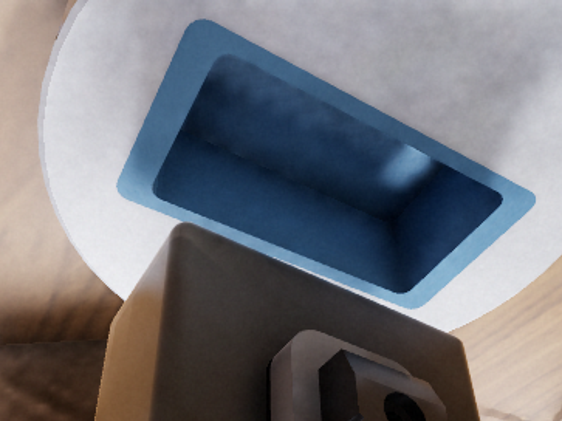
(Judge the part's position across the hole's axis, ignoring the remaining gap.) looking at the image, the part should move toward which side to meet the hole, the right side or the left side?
the right side
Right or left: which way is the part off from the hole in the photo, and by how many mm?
Left, 8.6 mm
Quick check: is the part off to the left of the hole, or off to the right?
It's off to the left.
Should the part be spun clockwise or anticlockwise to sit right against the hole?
anticlockwise
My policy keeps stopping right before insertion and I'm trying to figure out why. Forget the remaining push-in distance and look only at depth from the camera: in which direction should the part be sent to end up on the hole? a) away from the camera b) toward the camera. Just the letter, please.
b
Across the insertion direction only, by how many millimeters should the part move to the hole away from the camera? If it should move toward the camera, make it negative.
-10.9 mm
